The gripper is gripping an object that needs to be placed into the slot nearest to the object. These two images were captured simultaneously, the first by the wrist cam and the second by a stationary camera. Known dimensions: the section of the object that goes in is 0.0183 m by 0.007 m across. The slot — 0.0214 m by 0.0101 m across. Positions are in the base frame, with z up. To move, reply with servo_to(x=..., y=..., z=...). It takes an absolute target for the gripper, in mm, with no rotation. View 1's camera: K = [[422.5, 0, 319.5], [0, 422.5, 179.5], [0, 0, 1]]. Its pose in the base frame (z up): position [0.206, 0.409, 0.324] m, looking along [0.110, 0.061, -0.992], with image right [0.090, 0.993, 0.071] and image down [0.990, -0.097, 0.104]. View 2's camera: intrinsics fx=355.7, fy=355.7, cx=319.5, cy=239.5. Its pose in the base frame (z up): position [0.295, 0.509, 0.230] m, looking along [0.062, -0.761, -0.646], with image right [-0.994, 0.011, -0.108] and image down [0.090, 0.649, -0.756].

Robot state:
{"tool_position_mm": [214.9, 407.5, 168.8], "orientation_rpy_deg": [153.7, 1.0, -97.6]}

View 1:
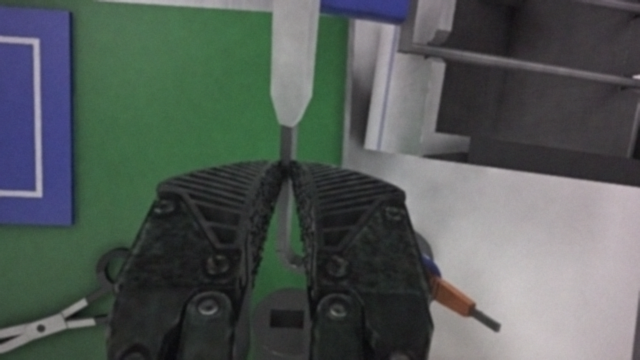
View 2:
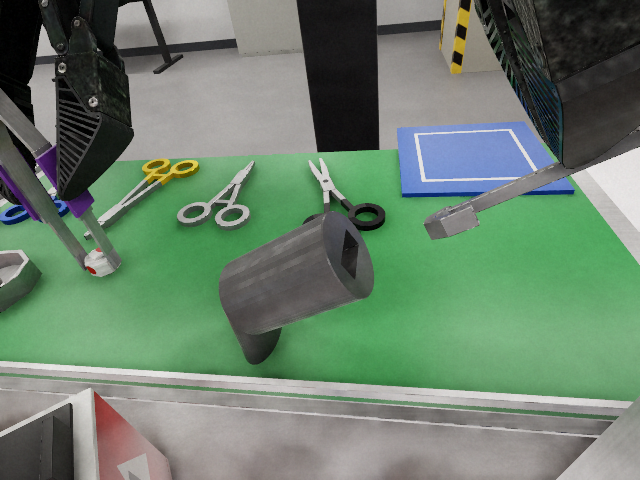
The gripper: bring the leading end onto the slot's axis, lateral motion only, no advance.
servo_to(x=216.7, y=407.4, z=171.9)
